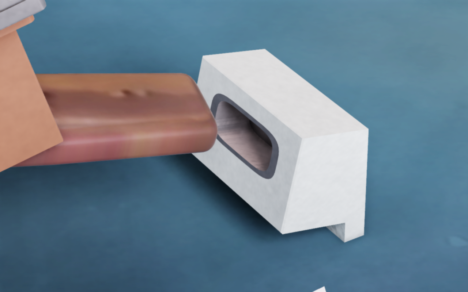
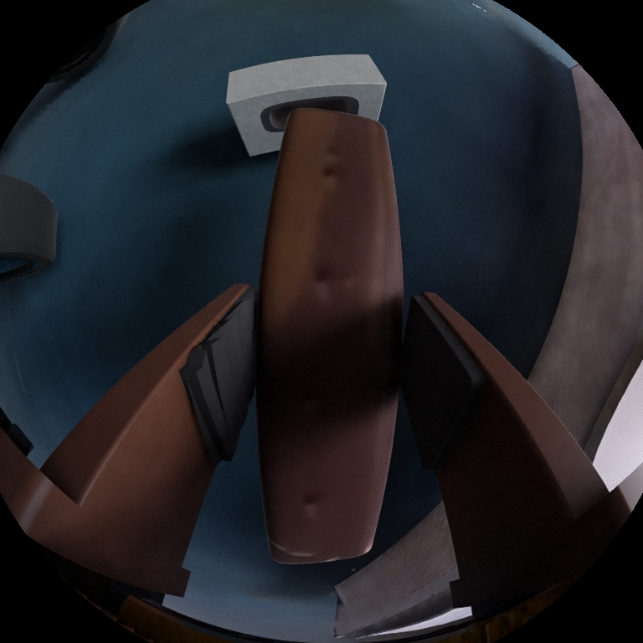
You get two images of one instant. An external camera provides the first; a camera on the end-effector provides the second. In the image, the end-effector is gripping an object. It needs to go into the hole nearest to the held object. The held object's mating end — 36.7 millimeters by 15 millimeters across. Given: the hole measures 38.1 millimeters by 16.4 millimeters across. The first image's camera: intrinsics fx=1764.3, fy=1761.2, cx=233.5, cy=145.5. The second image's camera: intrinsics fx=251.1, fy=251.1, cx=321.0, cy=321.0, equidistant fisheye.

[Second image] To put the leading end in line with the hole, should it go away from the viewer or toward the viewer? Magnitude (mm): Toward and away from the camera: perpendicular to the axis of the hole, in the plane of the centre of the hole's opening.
away, 15.9 mm
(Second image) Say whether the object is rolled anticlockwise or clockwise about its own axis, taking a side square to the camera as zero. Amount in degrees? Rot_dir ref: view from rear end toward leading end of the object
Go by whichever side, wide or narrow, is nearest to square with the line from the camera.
clockwise, 13°
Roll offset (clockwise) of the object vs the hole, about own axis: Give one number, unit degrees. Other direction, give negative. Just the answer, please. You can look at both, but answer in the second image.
11
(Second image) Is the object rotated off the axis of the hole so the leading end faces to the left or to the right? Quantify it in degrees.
right, 12°
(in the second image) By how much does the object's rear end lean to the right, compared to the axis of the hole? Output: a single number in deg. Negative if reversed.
-12
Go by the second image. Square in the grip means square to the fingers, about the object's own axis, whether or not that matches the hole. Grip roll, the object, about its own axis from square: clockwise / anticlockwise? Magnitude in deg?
clockwise, 12°
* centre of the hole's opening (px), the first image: [242, 135]
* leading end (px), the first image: [204, 111]
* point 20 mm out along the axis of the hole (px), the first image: [200, 141]
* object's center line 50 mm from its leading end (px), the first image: [76, 116]
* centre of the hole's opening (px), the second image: [310, 113]
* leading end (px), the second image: [336, 120]
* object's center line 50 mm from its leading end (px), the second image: [333, 241]
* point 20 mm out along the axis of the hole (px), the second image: [316, 140]
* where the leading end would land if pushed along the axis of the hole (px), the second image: [324, 84]
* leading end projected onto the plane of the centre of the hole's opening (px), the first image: [261, 104]
